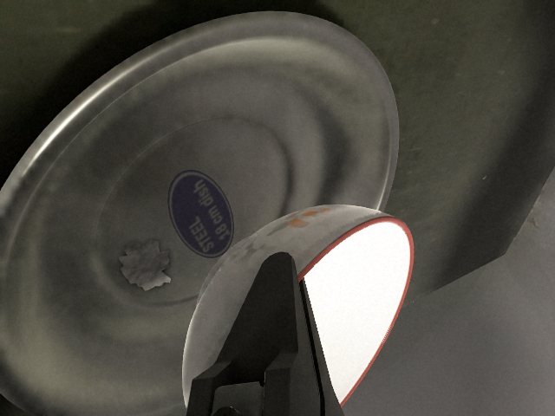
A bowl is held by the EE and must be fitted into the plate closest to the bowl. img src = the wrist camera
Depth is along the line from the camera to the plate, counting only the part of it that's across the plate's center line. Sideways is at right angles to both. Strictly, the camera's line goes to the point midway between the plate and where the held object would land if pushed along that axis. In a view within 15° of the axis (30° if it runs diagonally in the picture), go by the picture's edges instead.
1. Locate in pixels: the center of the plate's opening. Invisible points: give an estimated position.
(238, 254)
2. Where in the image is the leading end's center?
(242, 285)
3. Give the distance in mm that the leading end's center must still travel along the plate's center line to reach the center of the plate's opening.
9.6 mm
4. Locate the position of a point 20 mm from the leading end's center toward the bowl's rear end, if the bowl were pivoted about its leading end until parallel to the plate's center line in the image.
(278, 325)
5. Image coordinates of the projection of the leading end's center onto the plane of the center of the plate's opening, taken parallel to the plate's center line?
(227, 268)
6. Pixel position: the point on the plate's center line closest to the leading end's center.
(254, 271)
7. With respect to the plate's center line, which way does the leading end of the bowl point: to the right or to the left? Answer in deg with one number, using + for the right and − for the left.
-8.7
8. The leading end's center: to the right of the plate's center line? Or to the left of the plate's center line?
left
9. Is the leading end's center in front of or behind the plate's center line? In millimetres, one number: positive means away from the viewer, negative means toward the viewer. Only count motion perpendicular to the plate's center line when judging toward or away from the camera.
1.4
